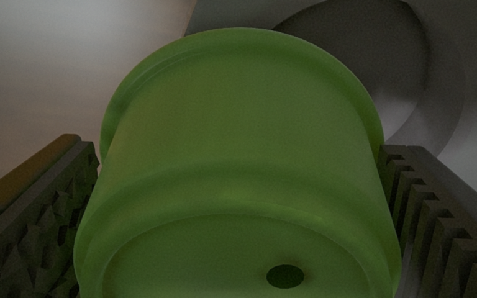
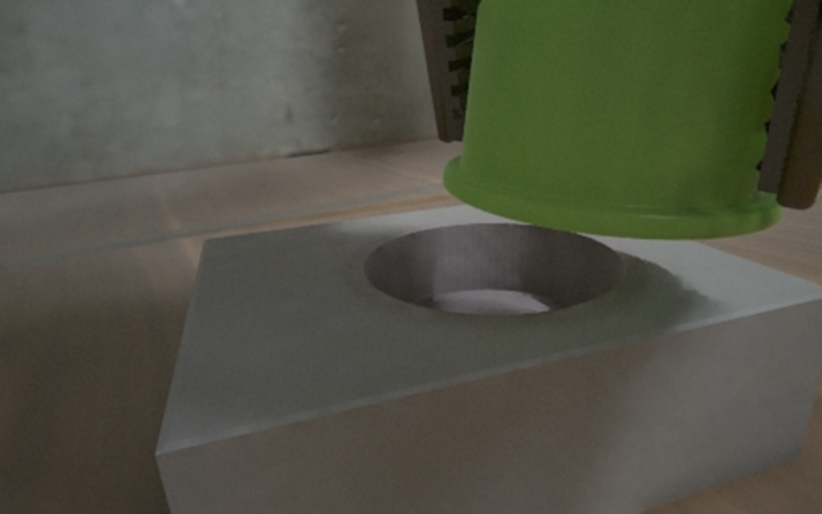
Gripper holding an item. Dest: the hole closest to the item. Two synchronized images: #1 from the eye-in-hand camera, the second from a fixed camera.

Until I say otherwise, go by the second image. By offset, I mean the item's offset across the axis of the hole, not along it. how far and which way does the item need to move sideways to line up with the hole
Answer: 18.6 mm left

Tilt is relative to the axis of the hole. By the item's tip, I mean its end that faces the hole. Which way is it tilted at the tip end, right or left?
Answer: left

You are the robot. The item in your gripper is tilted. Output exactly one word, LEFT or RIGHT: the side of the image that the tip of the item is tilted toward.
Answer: LEFT

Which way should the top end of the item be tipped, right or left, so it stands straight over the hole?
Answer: It should be tipped left.

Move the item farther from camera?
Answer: Yes
